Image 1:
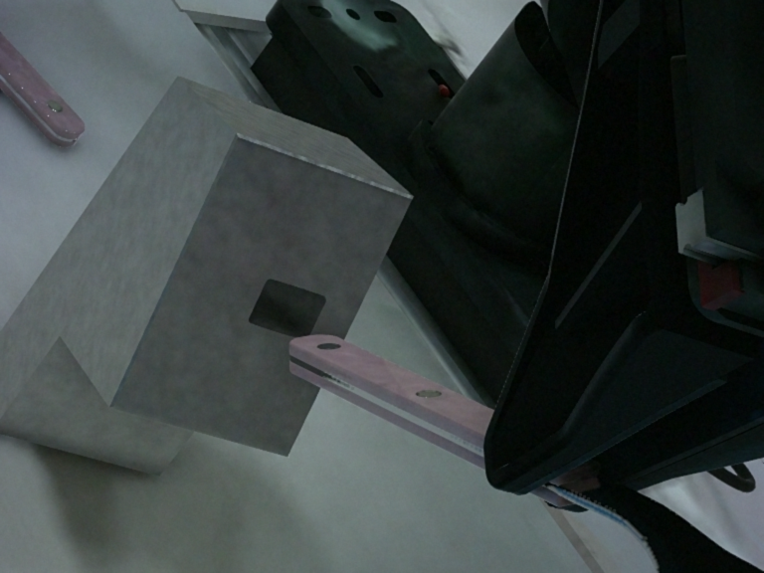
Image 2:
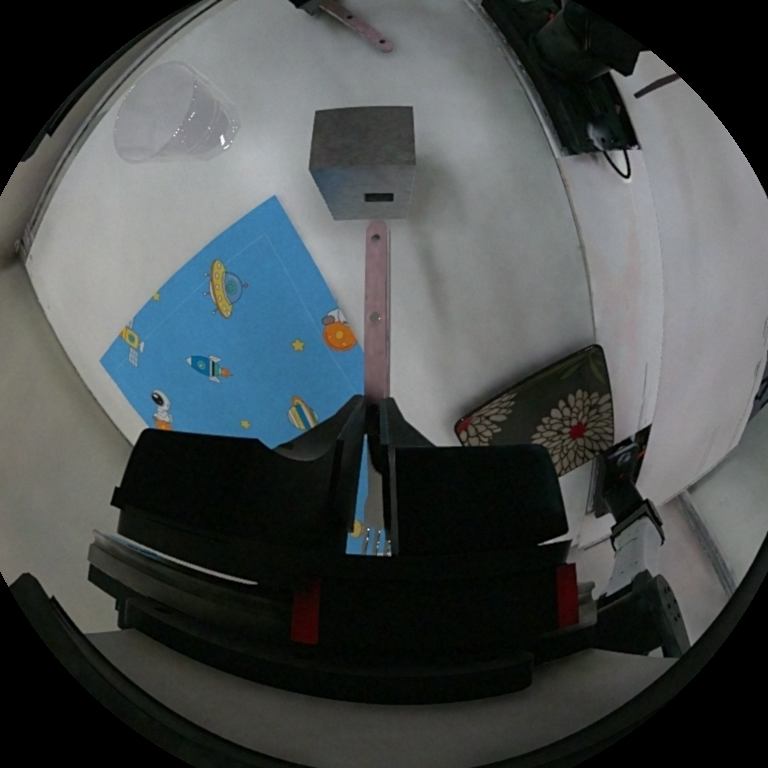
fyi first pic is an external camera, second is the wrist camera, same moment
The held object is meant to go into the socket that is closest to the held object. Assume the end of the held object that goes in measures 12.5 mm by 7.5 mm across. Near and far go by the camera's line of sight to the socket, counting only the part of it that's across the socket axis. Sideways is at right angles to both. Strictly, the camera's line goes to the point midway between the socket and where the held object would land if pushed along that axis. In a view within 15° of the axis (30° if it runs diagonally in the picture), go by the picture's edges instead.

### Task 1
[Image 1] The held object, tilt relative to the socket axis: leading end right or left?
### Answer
Left
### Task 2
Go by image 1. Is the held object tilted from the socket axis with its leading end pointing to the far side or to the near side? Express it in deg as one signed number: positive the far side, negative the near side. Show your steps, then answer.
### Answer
Leading end at (305, 350)
50 mm back along its center line: (411, 402)
If it were straight, that would be at (392, 447)
The difference has a component of 17.0 px to the near side
At about 3.75 px/mm, that's 17.0 / 3.75 = 4.5 mm
Its tail end leans asin(4.5 / 50) = 5° that way, so its leading end points to the far side
So: +5
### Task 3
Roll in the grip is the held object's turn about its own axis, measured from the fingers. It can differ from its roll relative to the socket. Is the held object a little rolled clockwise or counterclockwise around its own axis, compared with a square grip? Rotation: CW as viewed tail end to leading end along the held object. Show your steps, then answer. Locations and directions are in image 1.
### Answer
Across its leading end, its midline runs from (305, 335) to (305, 365)
Square in the fingers, that would run from (310, 335) to (300, 365)
So it's rolled about 22° counterclockwise
So: Counterclockwise
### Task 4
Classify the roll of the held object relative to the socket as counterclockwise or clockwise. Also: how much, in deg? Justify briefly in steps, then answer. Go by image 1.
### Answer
Across its leading end, its midline runs from (305, 335) to (305, 365)
Matched to the socket, that would run from (310, 335) to (300, 365)
So it's rolled about 23° counterclockwise
So: 23° counterclockwise
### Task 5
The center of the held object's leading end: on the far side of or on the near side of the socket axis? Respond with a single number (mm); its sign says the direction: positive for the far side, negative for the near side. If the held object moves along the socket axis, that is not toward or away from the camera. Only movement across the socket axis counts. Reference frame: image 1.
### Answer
+1.4
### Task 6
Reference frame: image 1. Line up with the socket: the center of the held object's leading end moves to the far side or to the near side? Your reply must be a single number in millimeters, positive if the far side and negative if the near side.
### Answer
-1.4
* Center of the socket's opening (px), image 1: (287, 309)
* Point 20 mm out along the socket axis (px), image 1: (319, 344)
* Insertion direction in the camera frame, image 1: [-0.40, -0.39, 0.83]
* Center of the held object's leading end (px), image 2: (378, 224)
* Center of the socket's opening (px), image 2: (378, 197)
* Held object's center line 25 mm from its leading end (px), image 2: (378, 261)
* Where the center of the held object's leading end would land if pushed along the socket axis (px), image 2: (378, 200)
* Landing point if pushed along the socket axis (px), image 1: (280, 322)
